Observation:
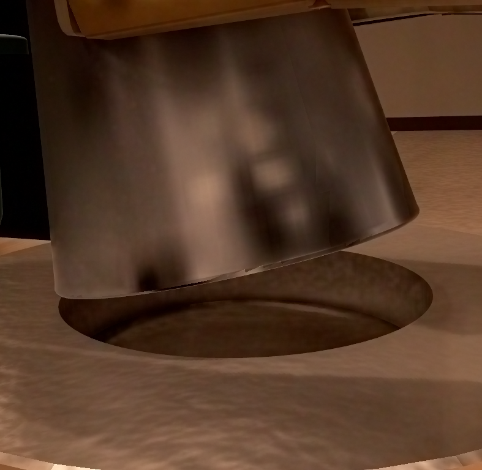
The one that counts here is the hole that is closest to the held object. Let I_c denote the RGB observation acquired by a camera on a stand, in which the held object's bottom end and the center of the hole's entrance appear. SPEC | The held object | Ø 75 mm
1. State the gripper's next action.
Swing the held object's back end 10 deg right and 7 deg towards the camera, pivoting on its bottom. Move the held object 1 mm right. Then push it straight in.

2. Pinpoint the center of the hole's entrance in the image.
[242, 288]

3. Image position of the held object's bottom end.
[234, 250]

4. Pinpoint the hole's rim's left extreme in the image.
[62, 294]

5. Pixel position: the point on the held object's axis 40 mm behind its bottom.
[192, 58]

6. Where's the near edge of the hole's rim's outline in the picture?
[245, 358]

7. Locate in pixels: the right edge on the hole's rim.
[427, 282]

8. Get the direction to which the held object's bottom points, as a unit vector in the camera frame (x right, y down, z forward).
[0.22, 0.97, 0.08]

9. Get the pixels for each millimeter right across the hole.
4.8

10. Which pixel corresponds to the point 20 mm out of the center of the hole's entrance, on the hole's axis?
[238, 194]

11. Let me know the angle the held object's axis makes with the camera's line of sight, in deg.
83 deg

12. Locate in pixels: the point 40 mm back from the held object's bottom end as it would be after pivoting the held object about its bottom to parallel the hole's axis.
[227, 51]

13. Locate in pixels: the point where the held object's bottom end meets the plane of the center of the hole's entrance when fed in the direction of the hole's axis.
[236, 288]
